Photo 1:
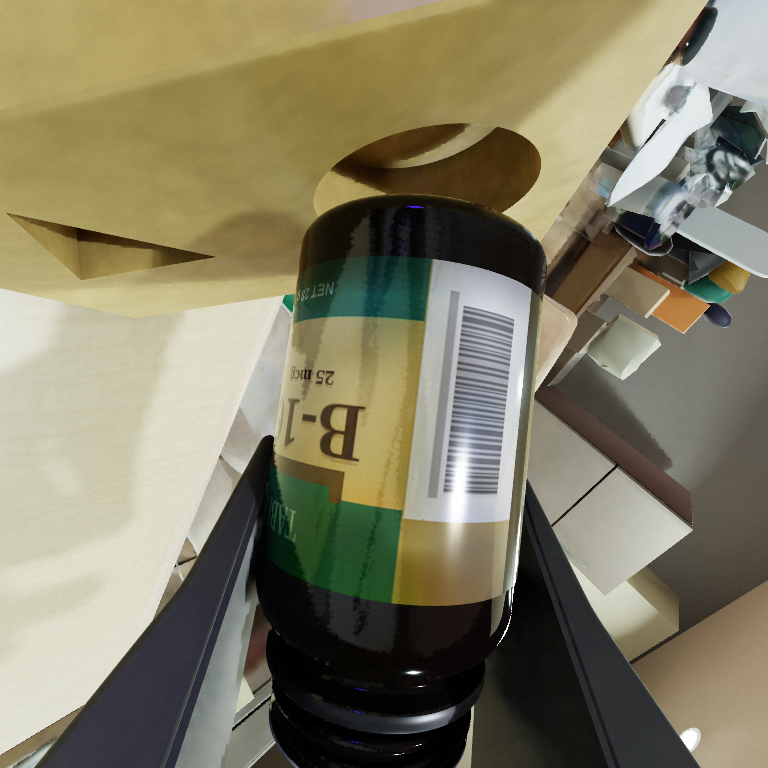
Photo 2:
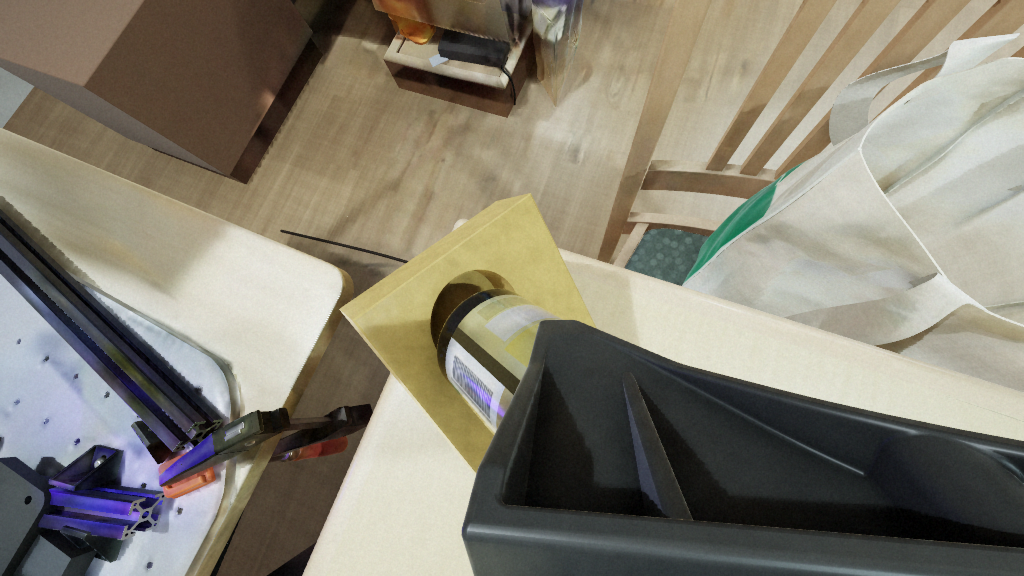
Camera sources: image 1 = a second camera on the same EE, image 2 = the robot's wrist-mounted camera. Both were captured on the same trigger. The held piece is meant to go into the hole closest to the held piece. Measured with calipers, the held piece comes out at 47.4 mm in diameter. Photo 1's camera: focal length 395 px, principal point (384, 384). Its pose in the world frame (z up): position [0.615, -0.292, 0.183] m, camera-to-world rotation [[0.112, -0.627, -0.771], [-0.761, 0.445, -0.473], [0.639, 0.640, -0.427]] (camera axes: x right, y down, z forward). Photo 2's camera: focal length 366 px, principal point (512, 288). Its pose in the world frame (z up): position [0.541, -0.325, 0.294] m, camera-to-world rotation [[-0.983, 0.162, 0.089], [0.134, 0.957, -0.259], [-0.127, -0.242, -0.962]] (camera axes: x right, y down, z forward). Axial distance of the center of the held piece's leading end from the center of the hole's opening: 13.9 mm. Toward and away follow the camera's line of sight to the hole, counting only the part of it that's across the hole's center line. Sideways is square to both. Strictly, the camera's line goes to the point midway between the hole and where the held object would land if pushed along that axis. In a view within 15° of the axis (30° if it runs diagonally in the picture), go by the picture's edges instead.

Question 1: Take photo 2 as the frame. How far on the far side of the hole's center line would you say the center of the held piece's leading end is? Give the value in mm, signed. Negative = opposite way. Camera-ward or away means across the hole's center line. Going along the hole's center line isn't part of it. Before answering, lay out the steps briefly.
Photo 2: leading end at (484, 337), hole at (479, 320)
Photo 1: leading end at (422, 251), hole at (424, 198)
Let g be the gap along the axis, d the offset away from photo 2's camera, and s the offset downward in photo 2
s ≈ 6.5 mm
In photo 2 it looks 4.6 mm out along the axis: 0.49 g + 0.87 d - 0.03 s = 4.6
In photo 1 it looks 9.7 mm out along the axis: 0.9 g + 0.23 d - 0.36 s = 9.7
Solving: g = 14.0 mm, d = -2.4 mm
Final answer: -2.4
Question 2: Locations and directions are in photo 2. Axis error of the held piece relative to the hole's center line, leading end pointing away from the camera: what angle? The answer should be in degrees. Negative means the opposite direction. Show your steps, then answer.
Leading end at (484, 337)
20 mm back along its center line: (510, 358)
If it were straight, that would be at (509, 347)
The difference has a component of 5.8 px farther from the camera
At about 2.07 px/mm, that's 5.8 / 2.07 = 2.8 mm
Its tail end leans asin(2.8 / 20) = 8° that way, so its leading end points closer to the camera
Final answer: -8
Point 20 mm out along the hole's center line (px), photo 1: (434, 288)
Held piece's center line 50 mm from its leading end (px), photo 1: (392, 501)
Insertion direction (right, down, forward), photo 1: [-0.11, -0.99, 0.02]
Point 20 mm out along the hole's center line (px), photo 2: (501, 327)
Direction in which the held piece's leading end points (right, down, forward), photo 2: [-0.57, -0.31, 0.76]
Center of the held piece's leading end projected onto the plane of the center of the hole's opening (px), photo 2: (470, 331)
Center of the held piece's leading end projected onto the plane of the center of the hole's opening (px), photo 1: (414, 184)
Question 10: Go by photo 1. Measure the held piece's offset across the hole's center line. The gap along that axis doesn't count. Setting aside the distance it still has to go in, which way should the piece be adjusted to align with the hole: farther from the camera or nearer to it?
Farther
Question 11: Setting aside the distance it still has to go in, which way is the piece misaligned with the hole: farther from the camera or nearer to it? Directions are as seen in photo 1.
Nearer
